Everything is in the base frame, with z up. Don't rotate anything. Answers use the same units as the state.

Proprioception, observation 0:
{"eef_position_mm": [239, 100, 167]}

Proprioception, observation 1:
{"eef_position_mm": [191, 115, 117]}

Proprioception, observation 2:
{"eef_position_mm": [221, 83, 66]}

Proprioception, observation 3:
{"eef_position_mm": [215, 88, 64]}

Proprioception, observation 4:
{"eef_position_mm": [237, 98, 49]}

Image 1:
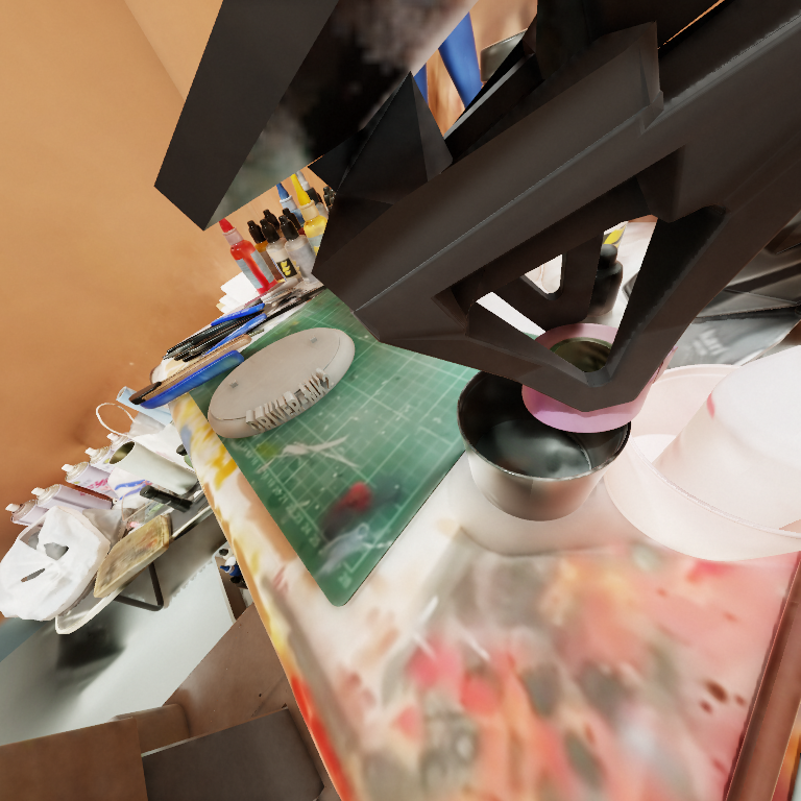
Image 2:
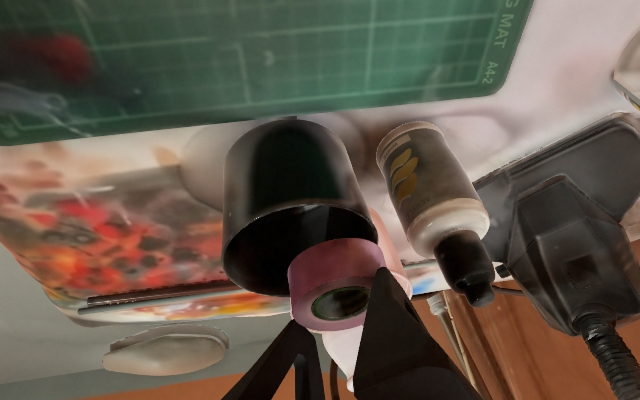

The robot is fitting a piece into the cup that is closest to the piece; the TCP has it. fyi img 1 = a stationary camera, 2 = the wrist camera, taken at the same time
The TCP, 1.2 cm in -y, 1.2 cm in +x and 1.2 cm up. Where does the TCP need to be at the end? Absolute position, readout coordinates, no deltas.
[249, 86, 61]
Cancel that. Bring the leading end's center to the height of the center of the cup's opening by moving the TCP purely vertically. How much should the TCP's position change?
[0, 0, -1]
